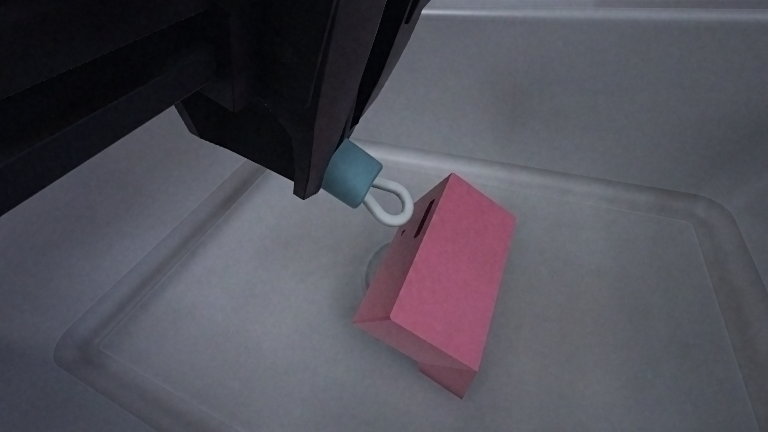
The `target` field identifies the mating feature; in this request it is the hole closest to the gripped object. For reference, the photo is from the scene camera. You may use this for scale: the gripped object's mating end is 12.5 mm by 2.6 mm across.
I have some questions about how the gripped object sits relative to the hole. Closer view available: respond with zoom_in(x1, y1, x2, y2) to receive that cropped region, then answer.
zoom_in(320, 140, 480, 300)
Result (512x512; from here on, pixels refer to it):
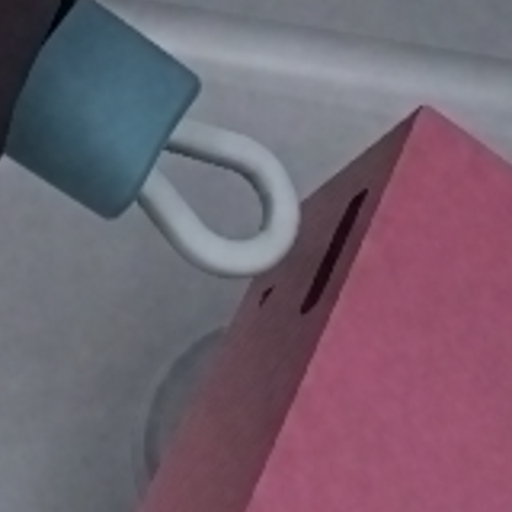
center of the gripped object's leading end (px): (290, 245)
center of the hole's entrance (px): (334, 250)
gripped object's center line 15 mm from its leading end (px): (135, 140)
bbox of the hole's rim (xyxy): [299, 188, 367, 314]
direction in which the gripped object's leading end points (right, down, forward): [0.82, 0.55, 0.17]
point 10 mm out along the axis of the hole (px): (237, 184)
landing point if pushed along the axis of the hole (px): (332, 273)

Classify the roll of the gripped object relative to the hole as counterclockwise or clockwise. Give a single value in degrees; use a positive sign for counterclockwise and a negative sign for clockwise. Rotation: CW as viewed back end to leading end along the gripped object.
1

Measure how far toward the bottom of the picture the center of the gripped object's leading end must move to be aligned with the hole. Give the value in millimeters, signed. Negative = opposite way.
-1.7

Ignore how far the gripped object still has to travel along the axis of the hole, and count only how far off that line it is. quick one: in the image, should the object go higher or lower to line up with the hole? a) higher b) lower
a

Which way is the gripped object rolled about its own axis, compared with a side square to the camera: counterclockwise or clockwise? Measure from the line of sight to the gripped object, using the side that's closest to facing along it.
counterclockwise

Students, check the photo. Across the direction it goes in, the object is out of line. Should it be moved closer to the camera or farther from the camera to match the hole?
Farther
